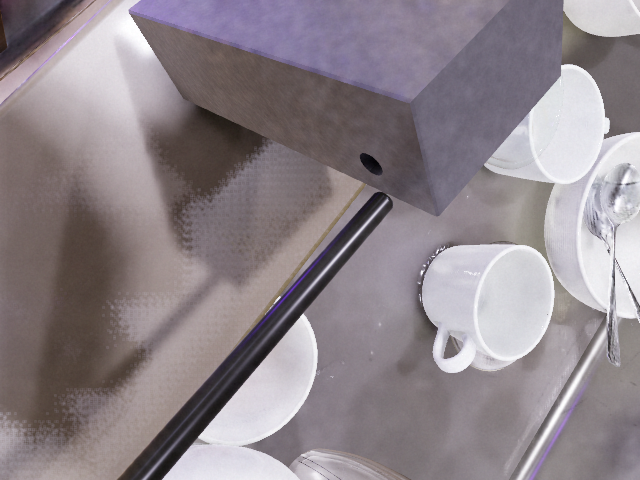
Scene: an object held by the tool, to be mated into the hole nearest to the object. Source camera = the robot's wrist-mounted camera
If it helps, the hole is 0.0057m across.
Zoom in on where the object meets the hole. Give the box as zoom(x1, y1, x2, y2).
zoom(280, 120, 490, 330)
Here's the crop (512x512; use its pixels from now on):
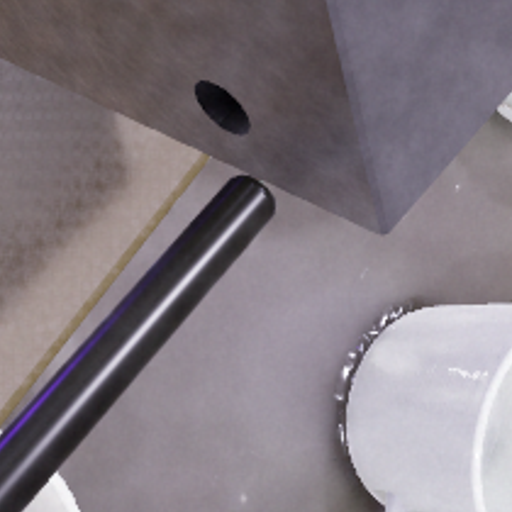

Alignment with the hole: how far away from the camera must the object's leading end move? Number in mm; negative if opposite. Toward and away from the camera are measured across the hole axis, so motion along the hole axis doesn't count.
0

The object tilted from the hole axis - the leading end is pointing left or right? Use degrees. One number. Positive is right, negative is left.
-1
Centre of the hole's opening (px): (222, 108)
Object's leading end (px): (258, 189)
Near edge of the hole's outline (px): (232, 95)
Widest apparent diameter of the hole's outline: 71 px
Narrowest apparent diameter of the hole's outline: 31 px
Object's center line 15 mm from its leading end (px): (138, 327)
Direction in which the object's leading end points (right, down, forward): [0.64, -0.72, 0.26]
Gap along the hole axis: 3 mm
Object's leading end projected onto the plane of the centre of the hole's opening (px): (281, 164)
